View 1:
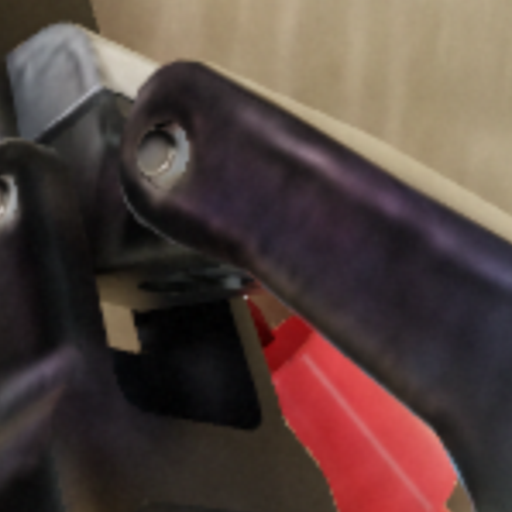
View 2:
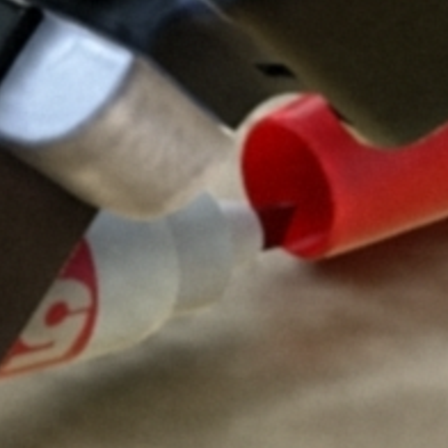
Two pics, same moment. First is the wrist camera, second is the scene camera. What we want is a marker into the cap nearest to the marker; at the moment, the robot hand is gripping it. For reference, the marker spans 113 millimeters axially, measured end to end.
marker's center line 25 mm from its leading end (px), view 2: [93, 257]
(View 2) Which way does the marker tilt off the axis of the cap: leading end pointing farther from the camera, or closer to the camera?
farther
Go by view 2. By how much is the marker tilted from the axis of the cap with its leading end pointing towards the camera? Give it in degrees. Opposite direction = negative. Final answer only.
-4
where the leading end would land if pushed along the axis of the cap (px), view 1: [271, 346]
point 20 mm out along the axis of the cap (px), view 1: [169, 223]
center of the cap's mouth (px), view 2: [288, 188]
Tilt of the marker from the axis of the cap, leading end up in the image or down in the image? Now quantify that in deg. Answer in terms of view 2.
down, 9°
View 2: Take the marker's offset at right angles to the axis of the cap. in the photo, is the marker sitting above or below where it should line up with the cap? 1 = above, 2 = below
2
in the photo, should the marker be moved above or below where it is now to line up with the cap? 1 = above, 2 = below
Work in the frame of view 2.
1
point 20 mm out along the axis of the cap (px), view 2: [135, 254]
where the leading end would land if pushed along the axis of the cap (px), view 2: [296, 211]
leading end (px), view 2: [290, 214]
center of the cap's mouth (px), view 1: [274, 351]
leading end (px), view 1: [267, 340]
